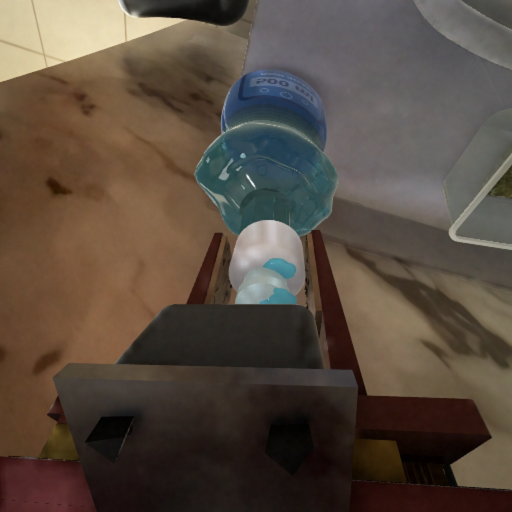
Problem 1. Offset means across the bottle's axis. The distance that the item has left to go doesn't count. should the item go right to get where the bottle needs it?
no

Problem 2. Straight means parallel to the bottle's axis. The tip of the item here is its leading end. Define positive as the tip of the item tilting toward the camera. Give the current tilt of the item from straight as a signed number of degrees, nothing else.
-14
